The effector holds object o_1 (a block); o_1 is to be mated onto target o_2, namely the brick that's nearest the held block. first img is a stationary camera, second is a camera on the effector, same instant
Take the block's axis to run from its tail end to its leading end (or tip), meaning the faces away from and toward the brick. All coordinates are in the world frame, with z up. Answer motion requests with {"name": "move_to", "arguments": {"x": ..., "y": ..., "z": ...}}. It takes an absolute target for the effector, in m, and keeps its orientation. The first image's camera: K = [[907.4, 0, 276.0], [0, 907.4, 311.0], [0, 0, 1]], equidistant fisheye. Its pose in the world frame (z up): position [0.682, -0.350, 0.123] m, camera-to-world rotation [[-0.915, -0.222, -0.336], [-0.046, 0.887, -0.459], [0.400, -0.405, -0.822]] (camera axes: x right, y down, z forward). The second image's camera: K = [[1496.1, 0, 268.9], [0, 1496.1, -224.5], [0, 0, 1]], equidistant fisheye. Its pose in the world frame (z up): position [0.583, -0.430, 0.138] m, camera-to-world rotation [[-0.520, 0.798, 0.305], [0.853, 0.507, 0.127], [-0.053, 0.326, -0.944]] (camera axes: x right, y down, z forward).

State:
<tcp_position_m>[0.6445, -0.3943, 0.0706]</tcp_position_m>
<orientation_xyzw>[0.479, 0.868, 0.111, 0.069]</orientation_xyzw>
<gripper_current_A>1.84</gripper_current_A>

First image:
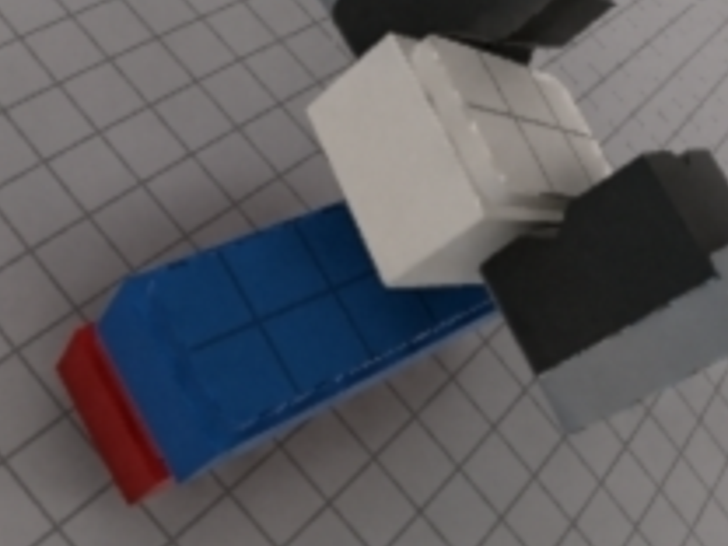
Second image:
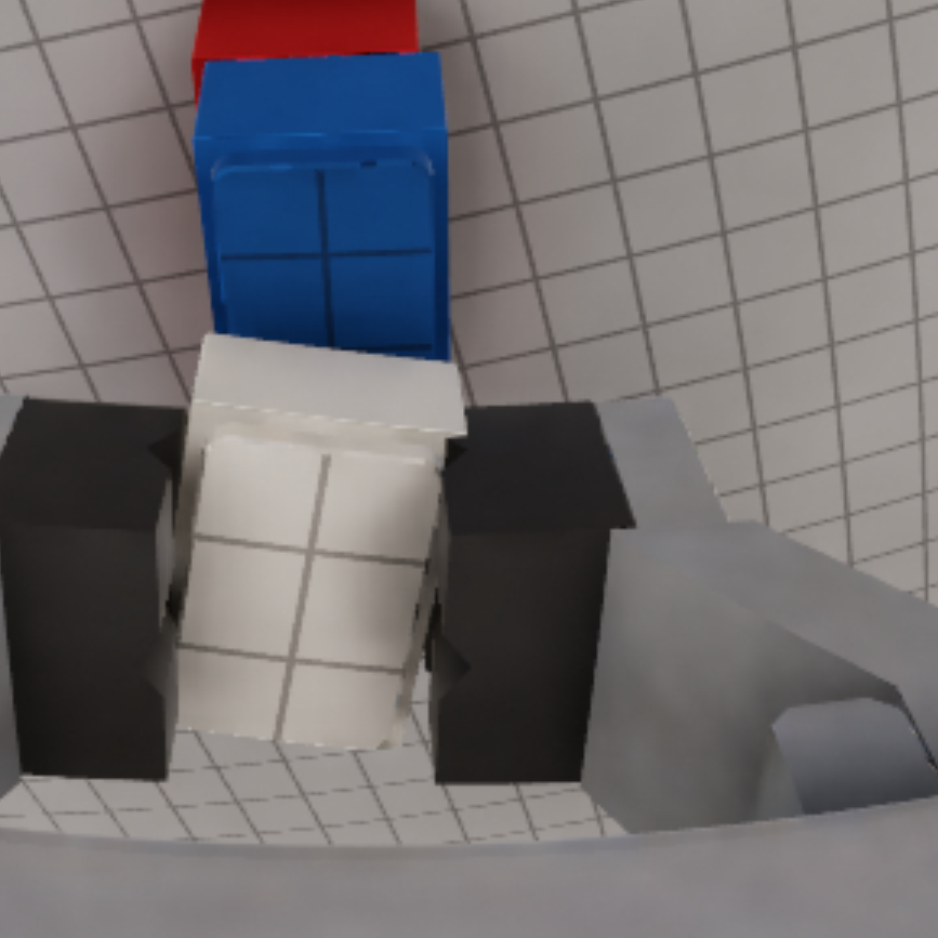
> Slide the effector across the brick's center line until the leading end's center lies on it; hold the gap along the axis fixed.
{"name": "move_to", "arguments": {"x": 0.6438, "y": -0.3925, "z": 0.0706}}

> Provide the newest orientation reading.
[0.479, 0.868, 0.111, 0.069]
